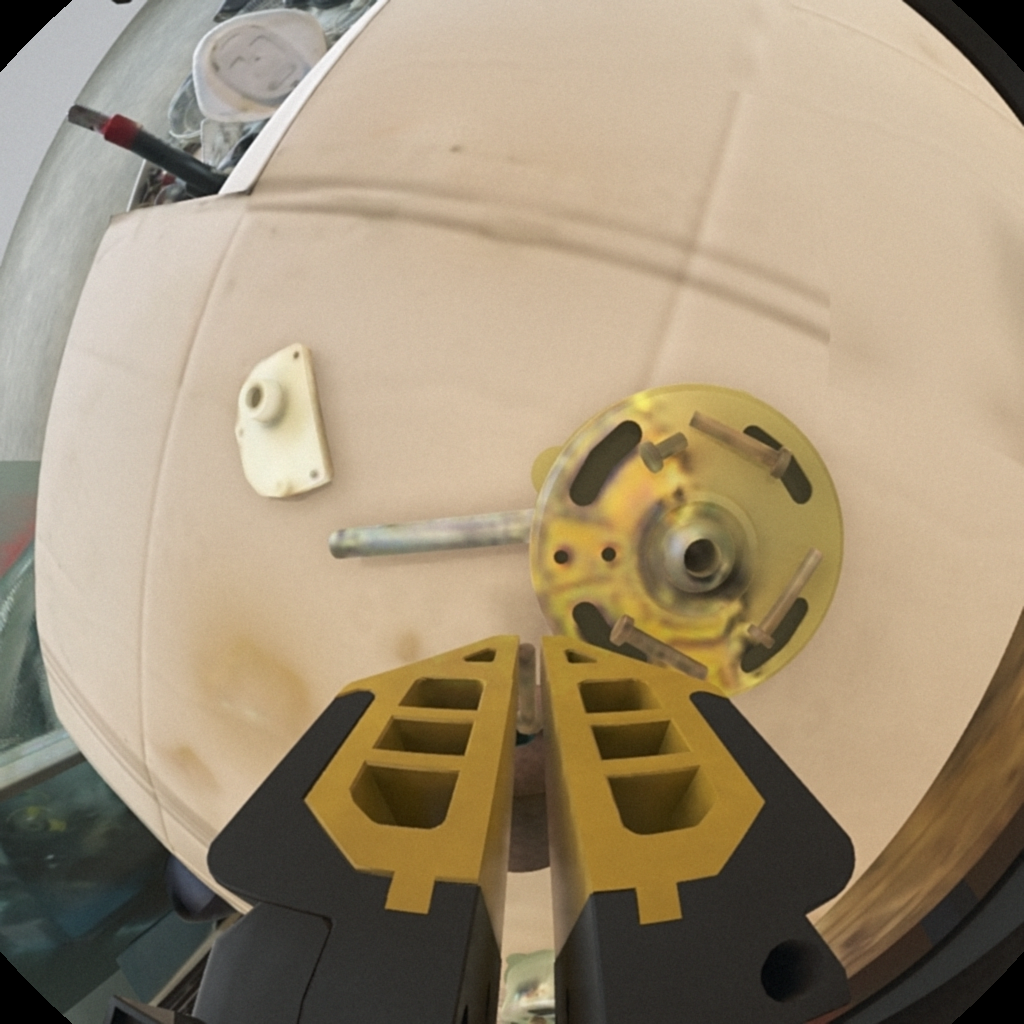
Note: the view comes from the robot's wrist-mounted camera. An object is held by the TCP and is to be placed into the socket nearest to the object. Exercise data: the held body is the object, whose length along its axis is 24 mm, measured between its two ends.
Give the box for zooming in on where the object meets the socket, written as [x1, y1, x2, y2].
[430, 580, 620, 770]
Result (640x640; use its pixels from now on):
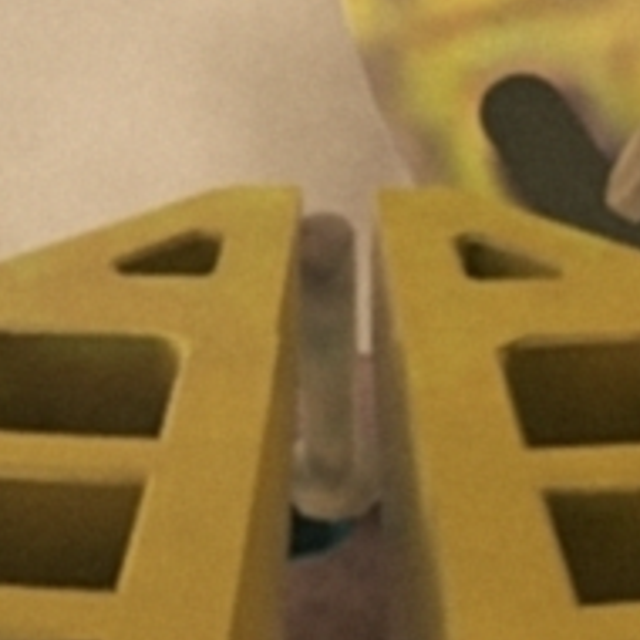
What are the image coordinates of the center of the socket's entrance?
[291, 515]
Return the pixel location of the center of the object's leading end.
[333, 485]
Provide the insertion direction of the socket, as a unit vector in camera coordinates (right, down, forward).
[0.03, 0.95, 0.32]
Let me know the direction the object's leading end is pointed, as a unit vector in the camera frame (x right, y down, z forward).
[0.05, 0.91, 0.42]
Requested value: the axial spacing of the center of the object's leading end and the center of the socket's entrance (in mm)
1.1 mm
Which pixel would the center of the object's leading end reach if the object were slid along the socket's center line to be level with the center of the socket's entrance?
[334, 495]
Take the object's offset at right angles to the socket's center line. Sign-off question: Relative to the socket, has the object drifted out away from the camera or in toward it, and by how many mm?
Out away from the camera, 1.8 mm
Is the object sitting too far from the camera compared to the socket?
Yes
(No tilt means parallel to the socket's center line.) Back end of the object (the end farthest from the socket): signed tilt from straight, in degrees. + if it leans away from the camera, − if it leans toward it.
-6°
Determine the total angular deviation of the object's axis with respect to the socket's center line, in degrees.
6°
